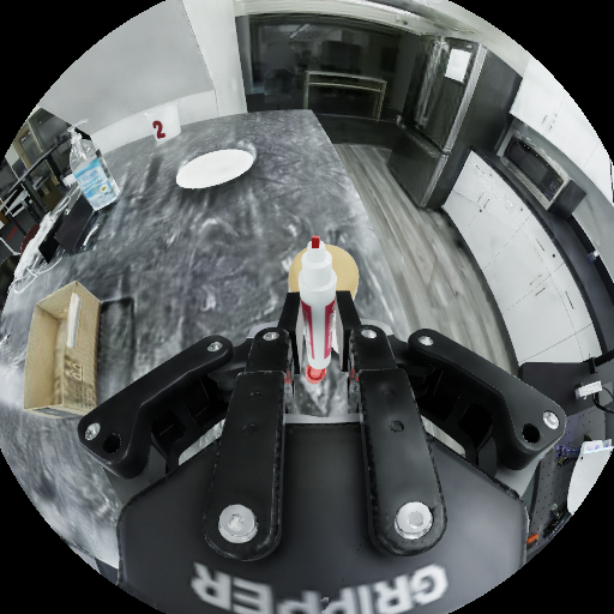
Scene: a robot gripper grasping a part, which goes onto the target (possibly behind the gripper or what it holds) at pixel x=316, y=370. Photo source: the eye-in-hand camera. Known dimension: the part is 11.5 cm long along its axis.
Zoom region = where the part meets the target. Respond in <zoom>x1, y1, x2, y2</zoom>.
<zoom>240, 290, 360, 410</zoom>
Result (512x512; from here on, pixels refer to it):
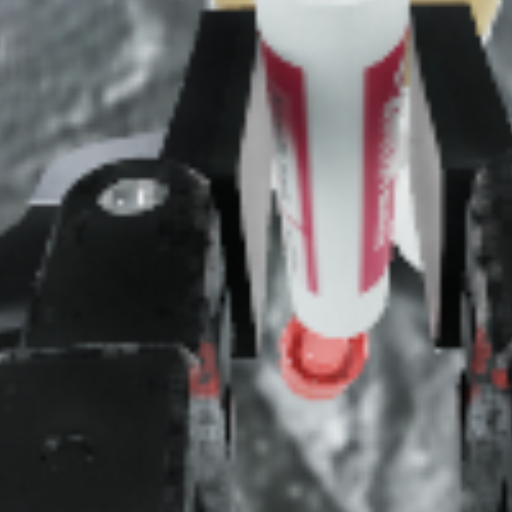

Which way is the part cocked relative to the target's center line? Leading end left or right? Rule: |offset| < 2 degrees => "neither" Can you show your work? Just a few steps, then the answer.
Leading end at (339, 296)
50 mm back along its center line: (336, 155)
If it were straight, that would be at (372, 201)
The difference has a component of 34.5 px left
At about 7.35 px/mm, that's 34.5 / 7.35 = 4.7 mm
Its tail end leans asin(4.7 / 50) = 5° that way, so its leading end points right
Final answer: Right

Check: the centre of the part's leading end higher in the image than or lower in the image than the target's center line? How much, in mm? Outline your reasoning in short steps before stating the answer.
Leading end at (339, 296), target at (326, 341)
Gap along the axis ≈ 29.4 mm
Pushed straight on, it lands at (326, 331)
Its miss has a component of 10.3 px up in the image
Scale that way ≈ 4.64 px/mm
Offset = 10.3 / 4.64 = 2.2 mm
Final answer: Higher, 2.2 mm

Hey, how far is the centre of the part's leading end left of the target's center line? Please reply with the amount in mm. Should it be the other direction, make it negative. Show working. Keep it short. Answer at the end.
Leading end at (339, 296), target at (326, 341)
Gap along the axis ≈ 29.4 mm
Pushed straight on, it lands at (326, 331)
Its miss has a component of 0.4 px right
Scale that way ≈ 4.79 px/mm
Offset = 0.4 / 4.79 = 0.1 mm
Final answer: -0.1

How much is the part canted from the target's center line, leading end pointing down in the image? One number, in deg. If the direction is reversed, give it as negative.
+8

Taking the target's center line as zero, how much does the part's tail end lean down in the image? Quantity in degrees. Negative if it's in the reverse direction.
-8
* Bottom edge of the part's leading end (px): (339, 339)
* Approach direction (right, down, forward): [-0.04, 0.46, 0.89]
